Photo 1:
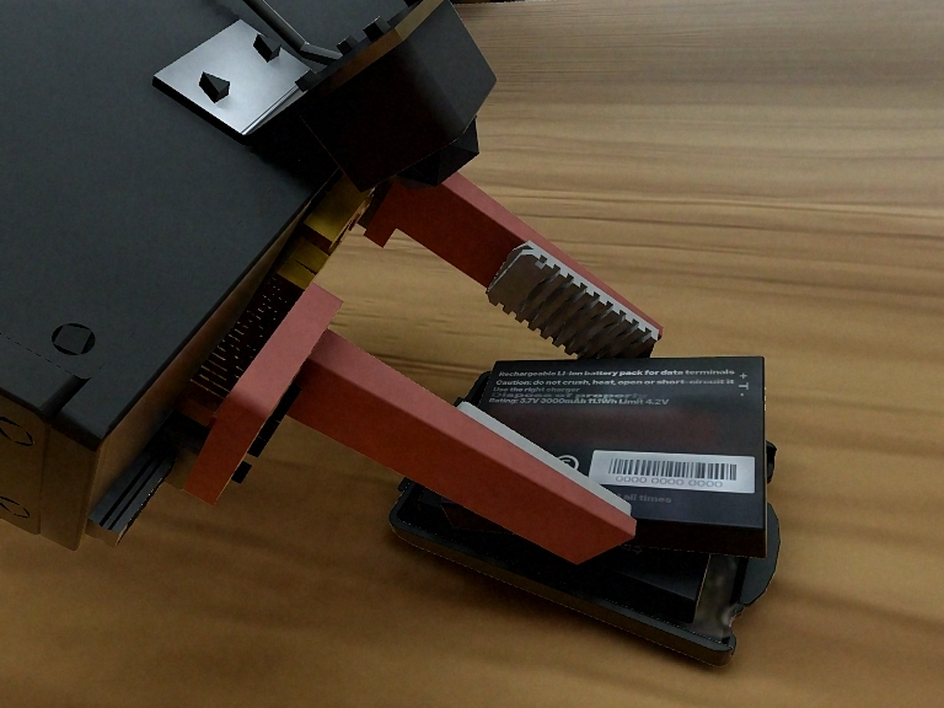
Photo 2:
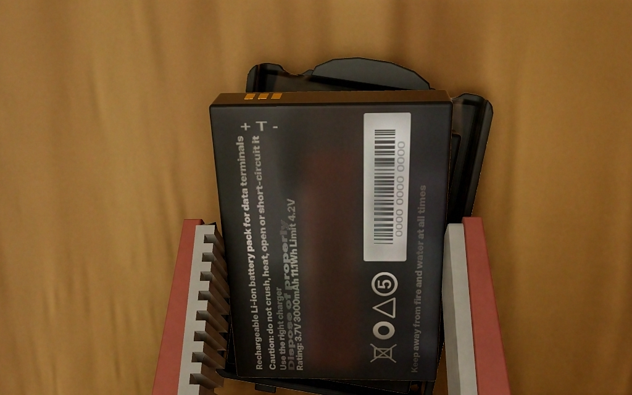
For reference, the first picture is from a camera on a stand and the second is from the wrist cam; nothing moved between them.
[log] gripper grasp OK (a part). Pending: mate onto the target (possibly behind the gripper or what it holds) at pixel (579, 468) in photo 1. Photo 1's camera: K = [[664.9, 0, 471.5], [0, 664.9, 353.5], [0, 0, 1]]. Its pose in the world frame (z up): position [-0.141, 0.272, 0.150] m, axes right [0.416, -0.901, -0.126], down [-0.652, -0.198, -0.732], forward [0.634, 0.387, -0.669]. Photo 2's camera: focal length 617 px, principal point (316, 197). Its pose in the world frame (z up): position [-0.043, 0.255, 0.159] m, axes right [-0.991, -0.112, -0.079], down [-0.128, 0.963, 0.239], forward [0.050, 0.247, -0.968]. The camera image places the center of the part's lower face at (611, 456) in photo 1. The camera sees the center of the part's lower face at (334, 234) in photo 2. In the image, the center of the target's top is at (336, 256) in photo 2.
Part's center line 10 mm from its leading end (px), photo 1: (603, 429)
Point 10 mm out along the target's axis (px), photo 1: (578, 442)
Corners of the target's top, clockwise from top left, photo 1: (496, 371), (743, 434), (698, 605), (413, 501)
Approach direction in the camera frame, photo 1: [0.13, 0.73, 0.67]
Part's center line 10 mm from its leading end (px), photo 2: (332, 255)
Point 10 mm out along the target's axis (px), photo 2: (334, 271)
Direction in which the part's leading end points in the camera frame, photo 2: [0.07, -0.41, 0.91]
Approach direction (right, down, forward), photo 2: [0.08, -0.24, 0.97]
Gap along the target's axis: 6.4 mm
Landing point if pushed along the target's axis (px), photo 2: (335, 226)
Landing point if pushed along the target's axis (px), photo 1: (610, 472)

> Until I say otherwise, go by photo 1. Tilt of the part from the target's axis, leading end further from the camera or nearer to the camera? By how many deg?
Nearer, 1°

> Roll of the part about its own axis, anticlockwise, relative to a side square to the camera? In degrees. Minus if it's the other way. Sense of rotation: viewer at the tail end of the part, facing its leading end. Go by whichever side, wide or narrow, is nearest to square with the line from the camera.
-20

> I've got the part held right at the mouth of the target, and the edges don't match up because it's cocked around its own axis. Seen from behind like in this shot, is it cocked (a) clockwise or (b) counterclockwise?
b

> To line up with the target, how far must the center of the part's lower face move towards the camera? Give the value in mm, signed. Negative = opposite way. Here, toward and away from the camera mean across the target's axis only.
-1.2

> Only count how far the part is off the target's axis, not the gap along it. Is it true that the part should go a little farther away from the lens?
Yes

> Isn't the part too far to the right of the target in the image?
Yes

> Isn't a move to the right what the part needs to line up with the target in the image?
No

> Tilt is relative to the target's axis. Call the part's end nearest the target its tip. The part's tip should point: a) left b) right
a

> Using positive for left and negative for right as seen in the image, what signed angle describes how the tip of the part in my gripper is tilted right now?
-10°
